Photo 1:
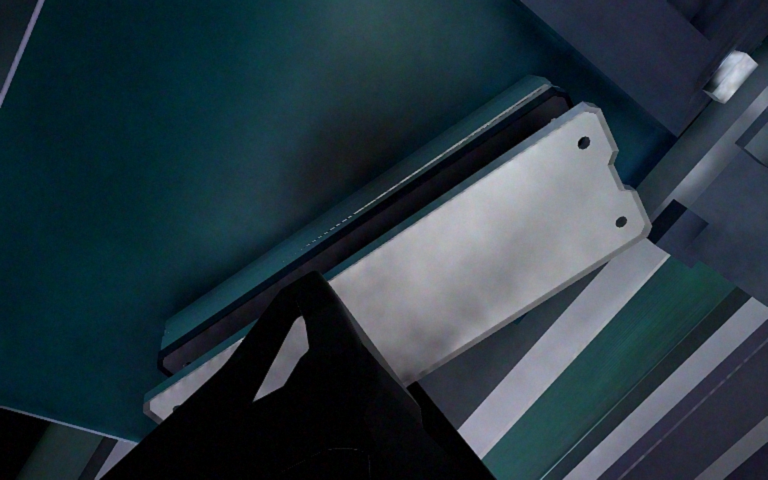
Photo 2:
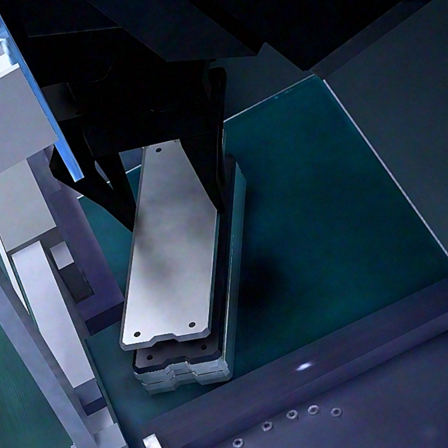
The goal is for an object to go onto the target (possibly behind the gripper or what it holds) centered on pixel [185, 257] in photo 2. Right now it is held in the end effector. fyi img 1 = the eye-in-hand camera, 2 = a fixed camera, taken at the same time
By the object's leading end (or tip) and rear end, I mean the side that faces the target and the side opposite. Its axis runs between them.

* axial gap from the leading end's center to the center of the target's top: 17.9 mm
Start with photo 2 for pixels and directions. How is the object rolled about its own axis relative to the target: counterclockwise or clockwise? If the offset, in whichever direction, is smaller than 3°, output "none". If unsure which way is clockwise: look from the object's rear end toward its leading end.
none
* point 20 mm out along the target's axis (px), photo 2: (173, 233)
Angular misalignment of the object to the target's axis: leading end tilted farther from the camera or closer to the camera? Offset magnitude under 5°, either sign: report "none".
none
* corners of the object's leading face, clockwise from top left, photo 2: (146, 148), (226, 130), (210, 336), (120, 351)
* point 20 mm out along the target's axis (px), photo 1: (398, 316)
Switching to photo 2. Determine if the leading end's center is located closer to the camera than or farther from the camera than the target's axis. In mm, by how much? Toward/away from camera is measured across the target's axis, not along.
closer, 0.5 mm
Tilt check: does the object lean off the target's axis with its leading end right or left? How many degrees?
left, 1°
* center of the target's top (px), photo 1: (387, 283)
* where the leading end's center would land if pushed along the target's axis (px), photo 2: (186, 257)
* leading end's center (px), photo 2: (176, 236)
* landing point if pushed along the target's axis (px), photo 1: (386, 281)
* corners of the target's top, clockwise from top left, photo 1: (150, 362), (564, 83), (620, 205), (248, 439)
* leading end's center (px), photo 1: (396, 311)
